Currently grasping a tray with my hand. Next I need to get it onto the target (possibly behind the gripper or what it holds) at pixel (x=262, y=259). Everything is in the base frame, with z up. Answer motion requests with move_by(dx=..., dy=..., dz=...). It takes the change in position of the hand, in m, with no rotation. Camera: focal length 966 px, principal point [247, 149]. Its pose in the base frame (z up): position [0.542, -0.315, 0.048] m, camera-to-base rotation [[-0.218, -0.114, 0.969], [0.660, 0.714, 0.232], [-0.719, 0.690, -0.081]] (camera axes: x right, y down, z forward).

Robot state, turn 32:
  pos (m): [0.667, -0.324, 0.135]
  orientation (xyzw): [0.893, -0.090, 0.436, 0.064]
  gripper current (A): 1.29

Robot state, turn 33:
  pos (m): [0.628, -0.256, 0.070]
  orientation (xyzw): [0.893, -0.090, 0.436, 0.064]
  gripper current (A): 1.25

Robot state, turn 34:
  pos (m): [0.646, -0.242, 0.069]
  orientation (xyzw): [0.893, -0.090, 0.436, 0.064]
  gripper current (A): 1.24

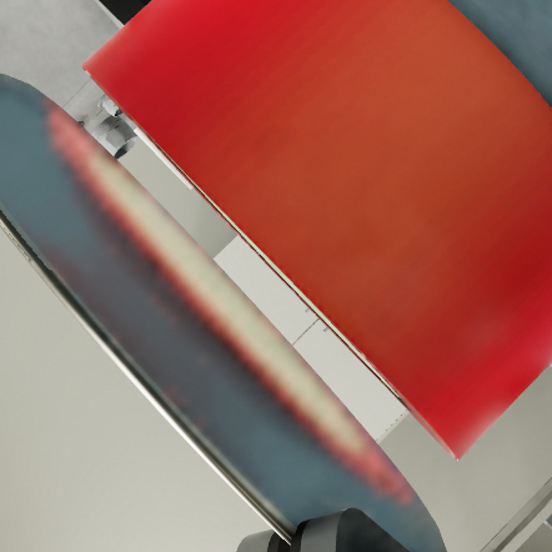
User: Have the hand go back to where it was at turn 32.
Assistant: move_by(dx=0.021, dy=-0.082, dz=0.066)
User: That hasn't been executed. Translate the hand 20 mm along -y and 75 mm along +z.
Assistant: move_by(dx=0.000, dy=-0.020, dz=0.075)
